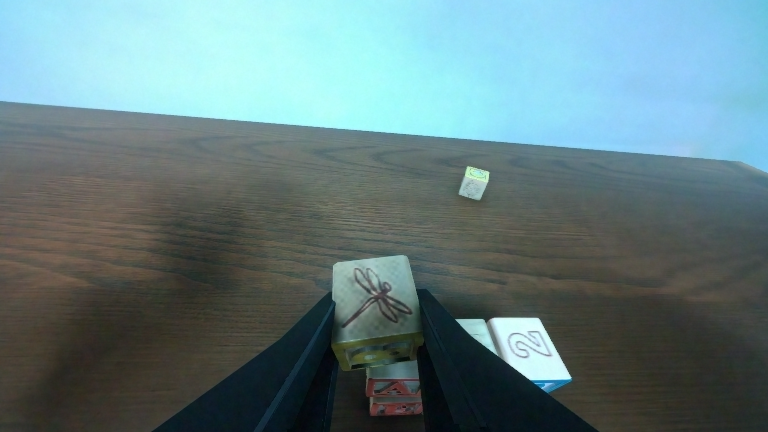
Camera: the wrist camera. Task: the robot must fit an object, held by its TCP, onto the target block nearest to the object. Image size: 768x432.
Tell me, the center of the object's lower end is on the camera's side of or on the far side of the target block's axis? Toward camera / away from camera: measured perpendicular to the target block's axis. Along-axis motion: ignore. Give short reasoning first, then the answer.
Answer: Lower end at [377, 327], target block at [399, 343]
Gap along the axis ≈ 18.0 mm
Pushed straight on, it lands at [374, 343]
Its miss has a component of 8.8 px towards the camera
Scale that way ≈ 2.14 px/mm
Offset = 8.8 / 2.14 = 4.1 mm
=> Camera's side
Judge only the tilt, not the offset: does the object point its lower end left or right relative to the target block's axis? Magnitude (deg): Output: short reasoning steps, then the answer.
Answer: Lower end at [377, 327]
20 mm back along its center line: [375, 305]
If it were straight, that would be at [381, 303]
The difference has a component of 4.8 px left
At about 2.65 px/mm, that's 4.8 / 2.65 = 1.8 mm
Its upper end leans asin(1.8 / 20) = 5° that way, so its lower end points right
=> Right, 5°
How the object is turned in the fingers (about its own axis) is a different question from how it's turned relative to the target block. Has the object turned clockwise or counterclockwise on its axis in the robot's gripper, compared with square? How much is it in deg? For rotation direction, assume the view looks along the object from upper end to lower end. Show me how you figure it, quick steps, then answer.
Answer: Across its lower end, its midline runs from [343, 332] to [410, 322]
Square in the fingers, that would run from [343, 327] to [411, 326]
So it's rolled about 7° counterclockwise
=> Counterclockwise, 7°
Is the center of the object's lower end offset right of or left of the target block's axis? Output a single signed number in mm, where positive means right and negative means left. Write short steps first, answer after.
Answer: Lower end at [377, 327], target block at [399, 343]
Gap along the axis ≈ 18.0 mm
Pushed straight on, it lands at [374, 343]
Its miss has a component of 24.6 px left
Scale that way ≈ 2.09 px/mm
Offset = 24.6 / 2.09 = 11.8 mm
=> -11.8
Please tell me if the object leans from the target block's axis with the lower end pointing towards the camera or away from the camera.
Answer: Away
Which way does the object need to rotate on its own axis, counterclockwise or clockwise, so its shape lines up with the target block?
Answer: Clockwise
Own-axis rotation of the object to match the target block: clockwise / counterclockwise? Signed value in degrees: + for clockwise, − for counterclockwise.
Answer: 6
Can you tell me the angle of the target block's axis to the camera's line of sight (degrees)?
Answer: 23°
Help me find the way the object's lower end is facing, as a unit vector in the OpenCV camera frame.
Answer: [0.01, 0.72, 0.69]
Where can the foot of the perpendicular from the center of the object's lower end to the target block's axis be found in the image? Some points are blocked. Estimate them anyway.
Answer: [405, 326]
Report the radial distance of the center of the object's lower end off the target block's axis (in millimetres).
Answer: 12.5 mm
